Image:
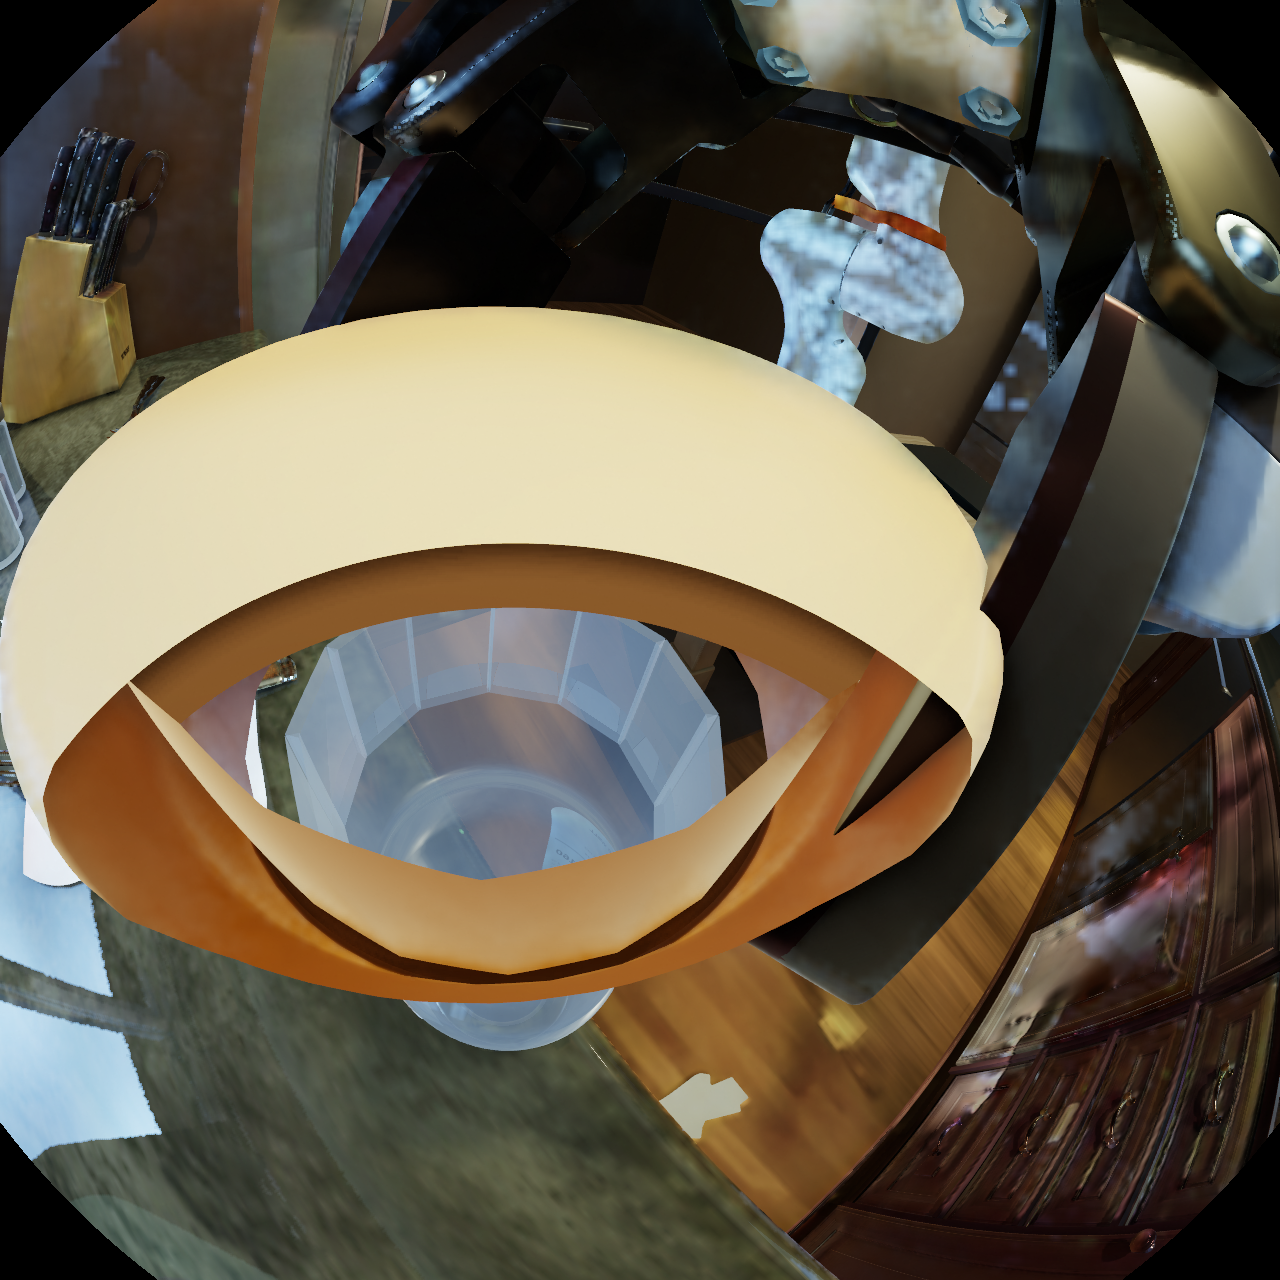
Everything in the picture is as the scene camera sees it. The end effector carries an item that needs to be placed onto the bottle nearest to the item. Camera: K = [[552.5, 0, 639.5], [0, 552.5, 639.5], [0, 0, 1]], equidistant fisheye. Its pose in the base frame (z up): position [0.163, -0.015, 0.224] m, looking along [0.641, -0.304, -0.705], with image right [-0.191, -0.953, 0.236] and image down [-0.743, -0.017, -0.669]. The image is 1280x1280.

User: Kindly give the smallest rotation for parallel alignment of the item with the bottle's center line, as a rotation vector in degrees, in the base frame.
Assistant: [4, -3, 0]
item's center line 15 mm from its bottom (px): (500, 537)
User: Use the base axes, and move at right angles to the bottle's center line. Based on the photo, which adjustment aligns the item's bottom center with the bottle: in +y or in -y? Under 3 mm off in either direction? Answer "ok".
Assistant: ok
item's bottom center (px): (503, 696)
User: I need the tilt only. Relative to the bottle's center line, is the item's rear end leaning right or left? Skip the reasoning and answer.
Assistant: left
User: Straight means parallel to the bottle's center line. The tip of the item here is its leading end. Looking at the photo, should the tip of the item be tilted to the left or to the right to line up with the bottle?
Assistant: To the left.
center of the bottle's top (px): (513, 727)
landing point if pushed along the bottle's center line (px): (500, 738)
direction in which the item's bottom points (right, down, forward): [-0.16, 0.70, 0.70]
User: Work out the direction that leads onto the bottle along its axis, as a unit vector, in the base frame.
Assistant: [0.00, 0.00, -1.00]
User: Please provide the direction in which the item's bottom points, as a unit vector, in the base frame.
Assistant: [-0.04, -0.07, -1.00]
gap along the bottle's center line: 6.3 mm
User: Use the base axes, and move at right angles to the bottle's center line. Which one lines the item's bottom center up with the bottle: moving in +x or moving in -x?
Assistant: +x
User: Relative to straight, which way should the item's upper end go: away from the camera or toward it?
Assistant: Its upper end should go toward the camera.
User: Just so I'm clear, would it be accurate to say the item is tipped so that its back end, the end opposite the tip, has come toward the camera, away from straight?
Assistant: No
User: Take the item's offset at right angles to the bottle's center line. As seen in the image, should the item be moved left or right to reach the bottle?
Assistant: Right
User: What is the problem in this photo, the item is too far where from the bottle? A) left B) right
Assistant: A
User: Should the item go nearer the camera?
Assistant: No
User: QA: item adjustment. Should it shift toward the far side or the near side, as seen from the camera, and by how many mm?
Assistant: Far side, 1.3 mm
